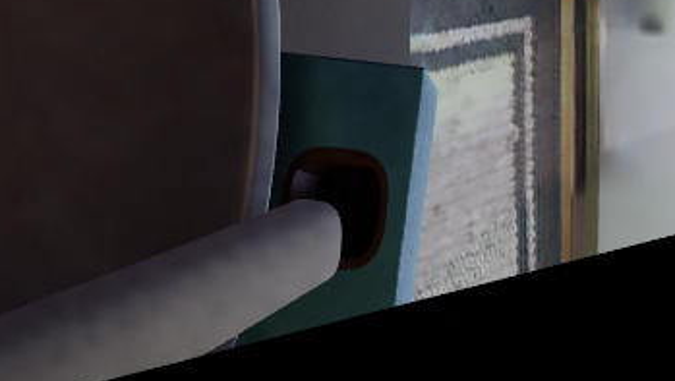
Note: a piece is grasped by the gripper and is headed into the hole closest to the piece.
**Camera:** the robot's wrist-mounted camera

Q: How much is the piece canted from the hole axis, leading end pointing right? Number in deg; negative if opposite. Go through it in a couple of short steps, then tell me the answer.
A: Leading end at (314,238)
50 mm back along its center line: (101,336)
If it were straight, that would be at (220,236)
The difference has a component of 124.2 px left
At about 10.23 px/mm, that's 124.2 / 10.23 = 12.1 mm
Its back end leans asin(12.1 / 50) = 14° that way, so its leading end points right
Final answer: 14
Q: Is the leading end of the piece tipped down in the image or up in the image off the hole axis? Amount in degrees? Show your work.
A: Leading end at (314,238)
50 mm back along its center line: (101,336)
If it were straight, that would be at (220,236)
The difference has a component of 101.5 px down in the image
At about 10.65 px/mm, that's 101.5 / 10.65 = 9.5 mm
Its back end leans asin(9.5 / 50) = 11° that way, so its leading end points up in the image
Final answer: 11 degrees up
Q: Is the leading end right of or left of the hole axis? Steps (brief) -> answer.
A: Leading end at (314,238), hole at (333,207)
Gap along the axis ≈ 30.5 mm
Pushed straight in, it lands at (347,239)
Its miss has a component of 13.9 px right
Scale that way ≈ 6.05 px/mm
Offset = 13.9 / 6.05 = 2.3 mm
Final answer: Right
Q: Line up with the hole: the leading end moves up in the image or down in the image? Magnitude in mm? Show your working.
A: Leading end at (314,238), hole at (333,207)
Gap along the axis ≈ 30.5 mm
Pushed straight in, it lands at (347,239)
Its miss has a component of 31.4 px down in the image
Scale that way ≈ 6.16 px/mm
Offset = 31.4 / 6.16 = 5.1 mm
Final answer: 5.1 mm up
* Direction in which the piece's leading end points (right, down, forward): [0.33, -0.06, 0.94]
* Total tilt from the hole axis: 18 degrees
